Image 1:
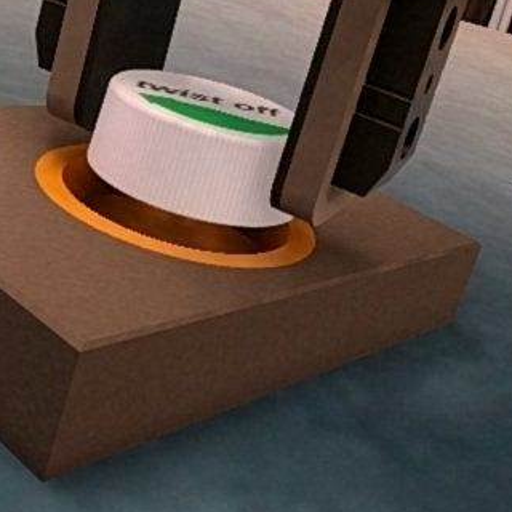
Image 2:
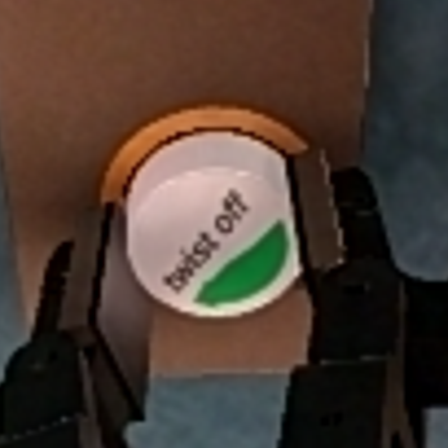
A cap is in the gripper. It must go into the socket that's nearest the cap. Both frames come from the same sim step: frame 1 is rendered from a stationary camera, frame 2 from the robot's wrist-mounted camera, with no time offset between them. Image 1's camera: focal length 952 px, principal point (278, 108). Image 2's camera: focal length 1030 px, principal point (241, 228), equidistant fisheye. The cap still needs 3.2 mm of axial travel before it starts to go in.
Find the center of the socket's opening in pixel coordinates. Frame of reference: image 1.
(178, 199)
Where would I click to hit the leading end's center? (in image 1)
(194, 179)
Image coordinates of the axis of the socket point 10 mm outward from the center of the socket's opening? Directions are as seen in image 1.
(197, 138)
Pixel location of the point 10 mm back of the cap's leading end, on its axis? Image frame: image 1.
(211, 118)
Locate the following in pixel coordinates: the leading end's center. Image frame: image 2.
(215, 209)
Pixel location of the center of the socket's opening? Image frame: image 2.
(215, 209)
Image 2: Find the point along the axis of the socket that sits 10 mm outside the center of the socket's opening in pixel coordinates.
(216, 239)
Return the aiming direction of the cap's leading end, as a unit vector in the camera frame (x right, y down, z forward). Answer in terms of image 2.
[-0.03, -0.56, 0.83]
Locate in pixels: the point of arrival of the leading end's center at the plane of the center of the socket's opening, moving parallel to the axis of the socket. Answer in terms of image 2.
(215, 200)
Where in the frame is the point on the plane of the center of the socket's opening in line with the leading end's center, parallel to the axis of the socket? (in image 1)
(188, 198)
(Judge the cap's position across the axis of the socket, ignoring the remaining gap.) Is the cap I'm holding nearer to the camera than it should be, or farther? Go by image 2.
It's nearer than it should be.
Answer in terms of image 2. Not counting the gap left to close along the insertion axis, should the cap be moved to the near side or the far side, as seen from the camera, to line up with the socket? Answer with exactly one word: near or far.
far
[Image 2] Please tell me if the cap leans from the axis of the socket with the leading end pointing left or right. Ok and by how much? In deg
right, 1 degree
